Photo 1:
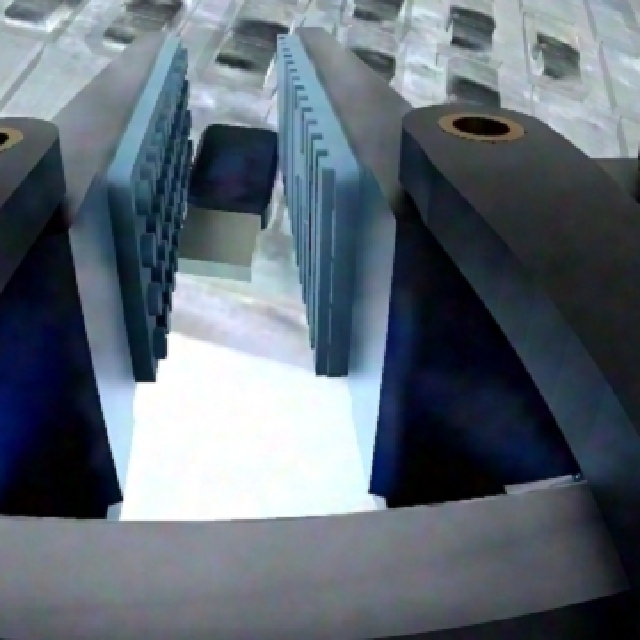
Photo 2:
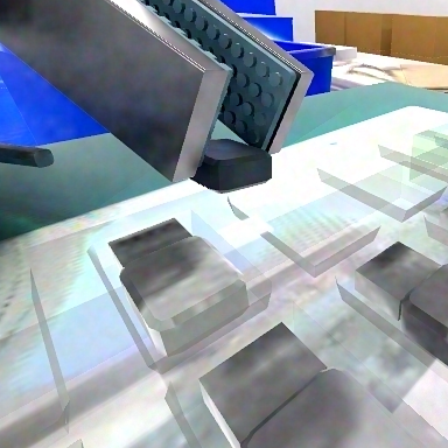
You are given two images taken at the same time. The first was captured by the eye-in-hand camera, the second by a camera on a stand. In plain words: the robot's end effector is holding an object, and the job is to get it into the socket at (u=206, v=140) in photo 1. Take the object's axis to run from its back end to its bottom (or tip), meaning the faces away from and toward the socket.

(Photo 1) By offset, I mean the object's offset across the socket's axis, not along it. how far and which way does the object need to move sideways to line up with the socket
6 mm left
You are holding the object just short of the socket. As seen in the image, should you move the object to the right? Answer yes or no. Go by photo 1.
No
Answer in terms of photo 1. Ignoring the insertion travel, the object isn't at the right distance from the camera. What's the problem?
It's too close to the camera.
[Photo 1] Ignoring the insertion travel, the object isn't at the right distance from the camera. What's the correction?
Move it farther from the camera.
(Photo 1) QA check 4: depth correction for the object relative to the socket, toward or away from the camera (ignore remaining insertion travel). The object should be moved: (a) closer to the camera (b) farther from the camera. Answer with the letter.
b
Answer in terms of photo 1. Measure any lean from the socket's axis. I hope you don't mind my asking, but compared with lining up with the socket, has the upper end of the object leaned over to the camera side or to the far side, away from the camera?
Camera side
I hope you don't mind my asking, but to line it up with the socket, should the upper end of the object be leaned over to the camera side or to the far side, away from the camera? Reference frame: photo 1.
Far side
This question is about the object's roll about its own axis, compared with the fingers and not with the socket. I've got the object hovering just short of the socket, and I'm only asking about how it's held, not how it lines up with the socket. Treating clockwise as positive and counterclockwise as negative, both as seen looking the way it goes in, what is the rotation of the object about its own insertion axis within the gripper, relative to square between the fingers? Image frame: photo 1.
11°
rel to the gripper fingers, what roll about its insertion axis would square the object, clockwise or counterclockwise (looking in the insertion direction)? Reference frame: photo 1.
counterclockwise
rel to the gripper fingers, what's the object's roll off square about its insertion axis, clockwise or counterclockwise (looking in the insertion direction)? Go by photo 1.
clockwise
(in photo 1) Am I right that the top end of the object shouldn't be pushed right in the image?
No
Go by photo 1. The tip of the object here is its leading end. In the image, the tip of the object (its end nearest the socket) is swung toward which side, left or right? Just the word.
right
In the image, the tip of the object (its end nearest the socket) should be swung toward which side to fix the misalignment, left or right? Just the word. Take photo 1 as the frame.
left
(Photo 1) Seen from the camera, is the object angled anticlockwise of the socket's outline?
Yes
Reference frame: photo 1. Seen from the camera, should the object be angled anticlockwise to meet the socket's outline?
No
